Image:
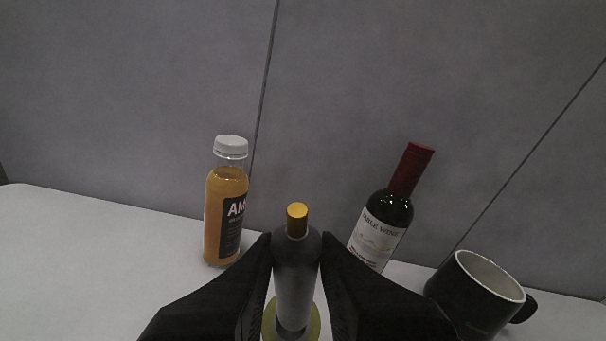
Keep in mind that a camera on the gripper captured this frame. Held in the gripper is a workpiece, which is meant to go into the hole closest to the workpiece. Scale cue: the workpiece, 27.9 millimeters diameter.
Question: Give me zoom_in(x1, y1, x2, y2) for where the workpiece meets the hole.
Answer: zoom_in(230, 201, 370, 341)
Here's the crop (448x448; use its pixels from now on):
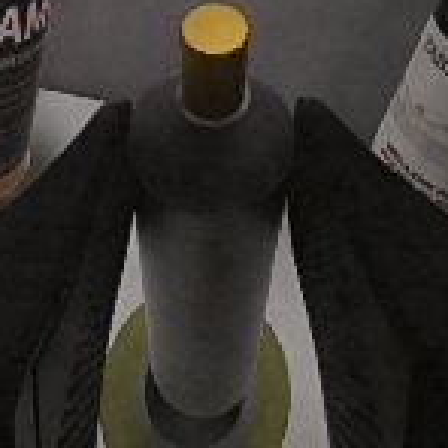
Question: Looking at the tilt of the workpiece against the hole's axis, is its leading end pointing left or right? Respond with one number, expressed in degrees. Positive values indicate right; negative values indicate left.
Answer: 1
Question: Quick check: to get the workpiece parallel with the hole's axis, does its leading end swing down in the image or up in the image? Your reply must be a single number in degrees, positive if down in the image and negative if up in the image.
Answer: -1
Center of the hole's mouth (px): (195, 385)
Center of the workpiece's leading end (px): (204, 351)
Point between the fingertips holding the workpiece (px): (207, 144)
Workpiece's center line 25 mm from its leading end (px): (205, 312)
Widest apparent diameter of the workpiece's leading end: 126 px
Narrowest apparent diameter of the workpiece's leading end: 107 px
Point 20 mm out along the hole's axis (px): (196, 361)
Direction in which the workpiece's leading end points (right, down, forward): [-0.04, 0.80, 0.59]
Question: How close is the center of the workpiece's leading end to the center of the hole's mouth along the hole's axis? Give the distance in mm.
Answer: Can't tell exactly when looking along the axis: about 17 to 41 mm. A look from the side would help.
